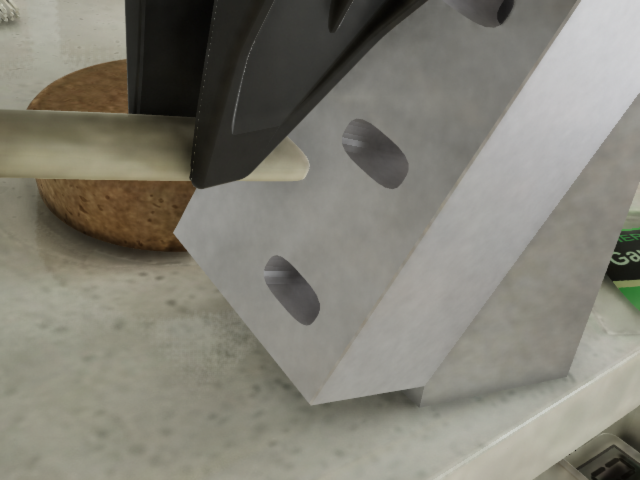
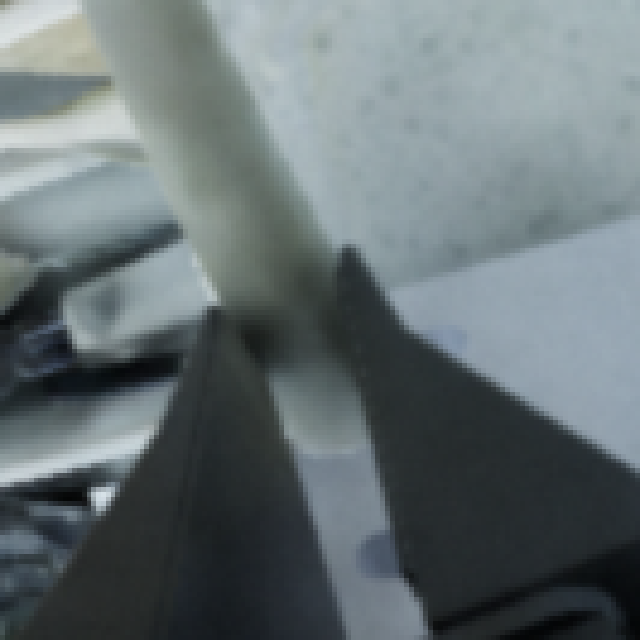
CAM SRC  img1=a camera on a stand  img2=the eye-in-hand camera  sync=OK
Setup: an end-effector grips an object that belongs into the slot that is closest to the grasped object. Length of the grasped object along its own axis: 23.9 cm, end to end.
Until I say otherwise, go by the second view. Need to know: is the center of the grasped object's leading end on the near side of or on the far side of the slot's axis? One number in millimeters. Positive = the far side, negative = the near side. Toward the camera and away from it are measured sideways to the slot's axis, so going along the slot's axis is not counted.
3.1
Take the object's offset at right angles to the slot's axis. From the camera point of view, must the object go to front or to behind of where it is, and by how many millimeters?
To front, 3.1 mm
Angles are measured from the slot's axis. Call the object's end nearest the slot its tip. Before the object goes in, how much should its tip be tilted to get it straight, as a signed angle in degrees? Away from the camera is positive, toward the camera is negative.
+6°
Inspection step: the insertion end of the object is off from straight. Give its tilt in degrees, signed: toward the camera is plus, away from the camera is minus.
6°
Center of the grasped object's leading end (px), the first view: (289, 151)
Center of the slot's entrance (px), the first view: (374, 153)
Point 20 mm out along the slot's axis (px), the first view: (317, 141)
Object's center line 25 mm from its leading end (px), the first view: (191, 148)
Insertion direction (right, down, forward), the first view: [0.66, 0.04, 0.75]
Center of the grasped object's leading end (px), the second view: (360, 439)
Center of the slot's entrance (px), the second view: (422, 546)
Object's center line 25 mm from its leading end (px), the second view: (298, 319)
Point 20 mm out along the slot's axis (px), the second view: (382, 480)
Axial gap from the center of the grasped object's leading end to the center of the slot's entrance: 27.3 mm
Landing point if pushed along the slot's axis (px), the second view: (417, 531)
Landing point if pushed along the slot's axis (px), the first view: (369, 165)
